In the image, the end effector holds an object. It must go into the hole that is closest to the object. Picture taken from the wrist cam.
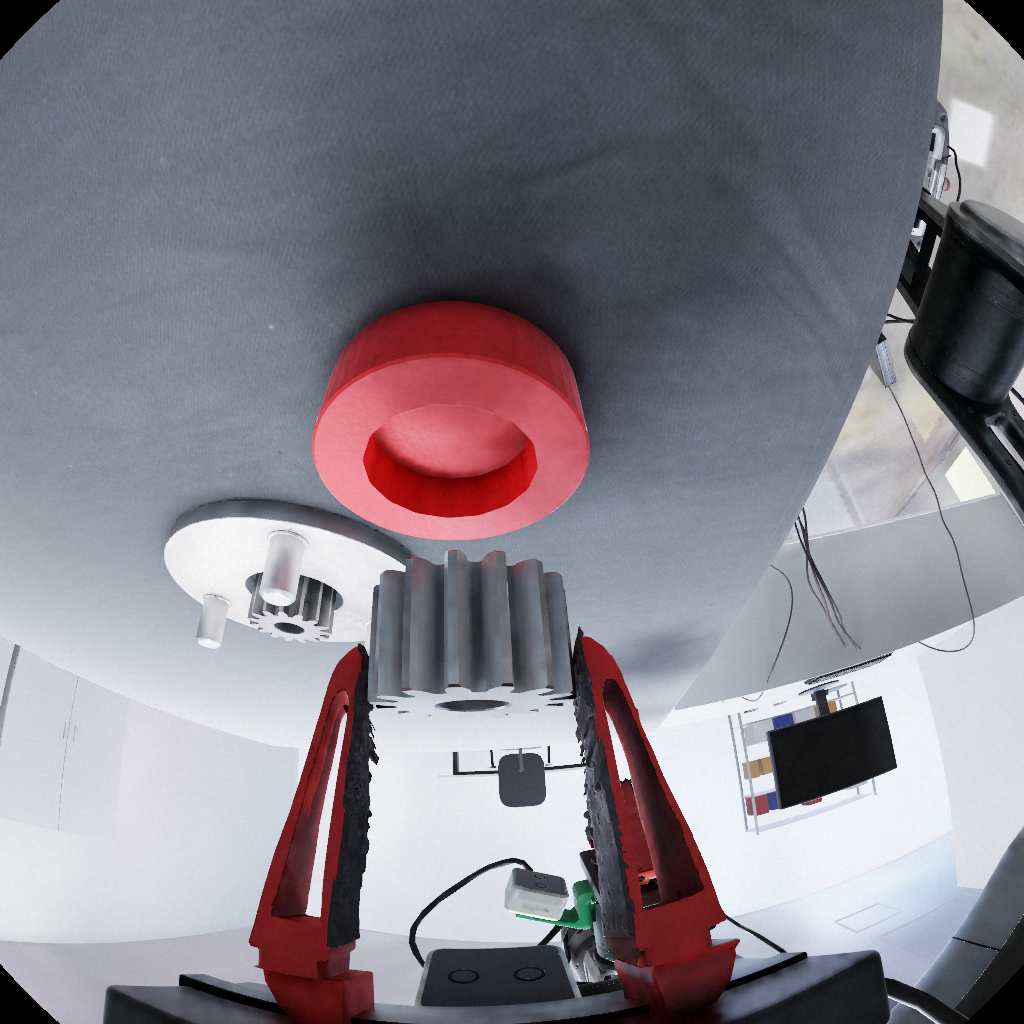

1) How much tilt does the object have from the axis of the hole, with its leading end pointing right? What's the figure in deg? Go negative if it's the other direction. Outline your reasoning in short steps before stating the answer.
Leading end at (469, 593)
20 mm back along its center line: (471, 681)
If it were straight, that would be at (471, 680)
The difference has a component of 1.0 px right
At about 4.85 px/mm, that's 1.0 / 4.85 = 0.2 mm
Its rear end leans asin(0.2 / 20) = 1° that way, so its leading end points left
Final answer: -1
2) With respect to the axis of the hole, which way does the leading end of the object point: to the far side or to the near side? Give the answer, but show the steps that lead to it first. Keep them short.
Leading end at (469, 593)
20 mm back along its center line: (471, 681)
If it were straight, that would be at (471, 680)
The difference has a component of 0.9 px to the far side
At about 1.17 px/mm, that's 0.9 / 1.17 = 0.8 mm
Its rear end leans asin(0.8 / 20) = 2° that way, so its leading end points to the near side
Final answer: near side
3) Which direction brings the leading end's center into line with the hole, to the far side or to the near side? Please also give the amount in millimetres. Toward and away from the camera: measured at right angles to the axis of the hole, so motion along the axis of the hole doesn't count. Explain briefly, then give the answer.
Leading end at (469, 593), hole at (450, 468)
Gap along the axis ≈ 34.2 mm
Pushed straight in, it lands at (468, 473)
Its miss has a component of 4.7 px to the far side
Scale that way ≈ 2.45 px/mm
Offset = 4.7 / 2.45 = 1.9 mm
Final answer: 1.9 mm to the near side
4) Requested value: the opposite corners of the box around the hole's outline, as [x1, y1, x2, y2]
[363, 403, 537, 517]
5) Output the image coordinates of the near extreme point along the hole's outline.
(450, 403)
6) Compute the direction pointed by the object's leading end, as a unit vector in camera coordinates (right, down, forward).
[-0.06, -0.84, 0.53]
